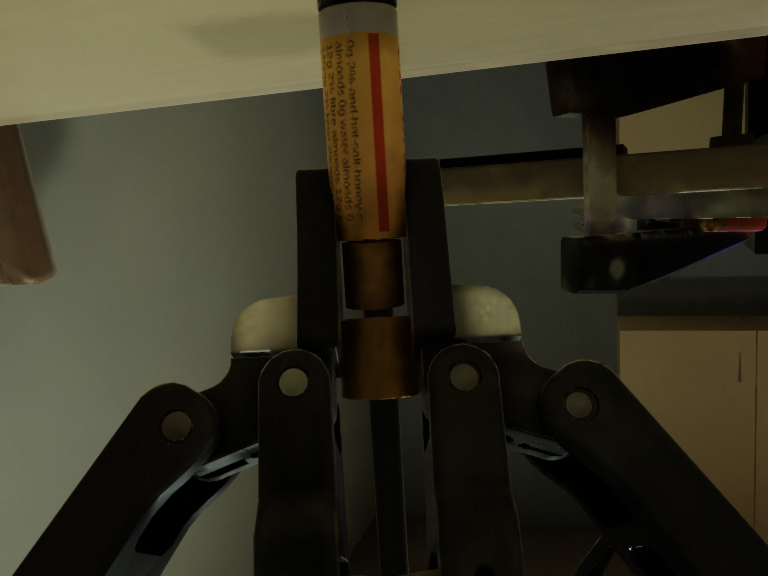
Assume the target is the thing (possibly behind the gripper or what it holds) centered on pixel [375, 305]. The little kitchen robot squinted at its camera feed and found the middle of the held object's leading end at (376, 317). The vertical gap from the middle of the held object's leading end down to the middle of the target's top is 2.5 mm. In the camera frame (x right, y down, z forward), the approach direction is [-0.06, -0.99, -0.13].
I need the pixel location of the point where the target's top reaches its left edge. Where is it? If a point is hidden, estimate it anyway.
(345, 306)
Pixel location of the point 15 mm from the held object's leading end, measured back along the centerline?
(381, 394)
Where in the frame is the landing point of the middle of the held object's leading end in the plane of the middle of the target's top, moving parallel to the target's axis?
(375, 305)
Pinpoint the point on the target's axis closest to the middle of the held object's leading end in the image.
(375, 317)
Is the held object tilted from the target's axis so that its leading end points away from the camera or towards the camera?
Away
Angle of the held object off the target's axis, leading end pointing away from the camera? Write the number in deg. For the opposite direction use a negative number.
11
